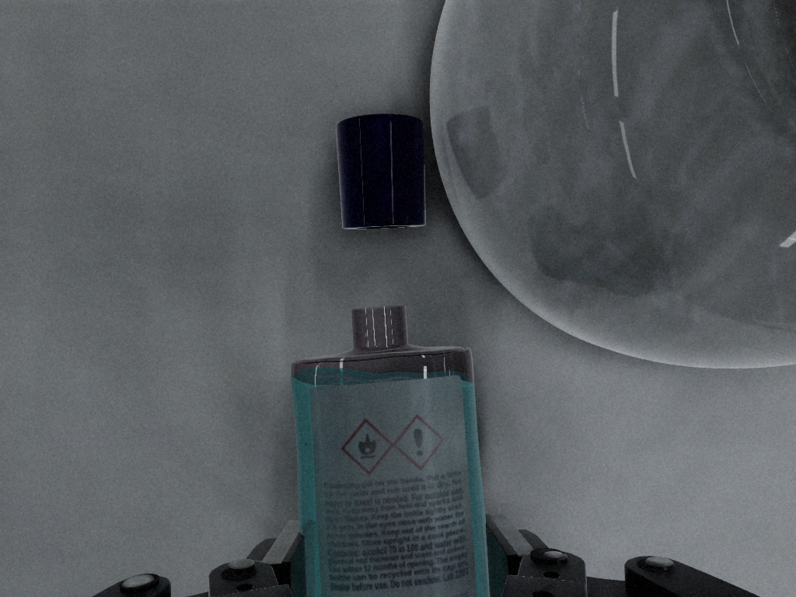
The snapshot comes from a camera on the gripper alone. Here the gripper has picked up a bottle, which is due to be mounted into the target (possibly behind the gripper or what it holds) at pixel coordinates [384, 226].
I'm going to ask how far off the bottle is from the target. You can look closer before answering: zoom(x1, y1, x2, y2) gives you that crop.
zoom(230, 210, 580, 560)
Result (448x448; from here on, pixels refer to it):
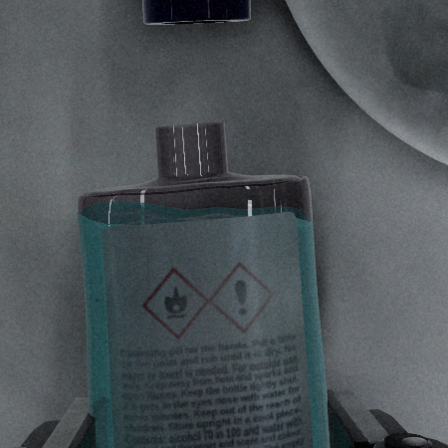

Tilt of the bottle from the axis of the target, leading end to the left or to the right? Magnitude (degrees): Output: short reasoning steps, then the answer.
Leading end at (189, 125)
50 mm back along its center line: (206, 362)
If it were straight, that would be at (203, 350)
The difference has a component of 3.1 px to the right
At about 4.64 px/mm, that's 3.1 / 4.64 = 0.7 mm
Its tail end leans asin(0.7 / 50) = 1° that way, so its leading end points to the left
So: left, 1 degree

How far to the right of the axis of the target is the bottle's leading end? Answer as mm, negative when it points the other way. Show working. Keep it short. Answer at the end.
Leading end at (189, 125), target at (197, 21)
Gap along the axis ≈ 21.9 mm
Pushed straight in, it lands at (183, 22)
Its miss has a component of 14.1 px to the left
Scale that way ≈ 4.78 px/mm
Offset = 14.1 / 4.78 = 2.9 mm
So: -2.9

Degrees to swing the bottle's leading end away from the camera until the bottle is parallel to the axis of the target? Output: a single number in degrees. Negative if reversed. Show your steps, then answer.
If it were straight, the bottle would be seen about 96° from end-on
It's seen about 88° from end-on
Its tail end leans 96 - 88 = 8° nearer to the camera, so its leading end points further from the camera
So: -8

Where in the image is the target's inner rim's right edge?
(234, 19)

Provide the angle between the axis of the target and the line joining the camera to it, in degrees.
88 degrees

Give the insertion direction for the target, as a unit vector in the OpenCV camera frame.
[-0.06, -0.99, -0.09]

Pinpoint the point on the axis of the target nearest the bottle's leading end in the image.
(203, 125)
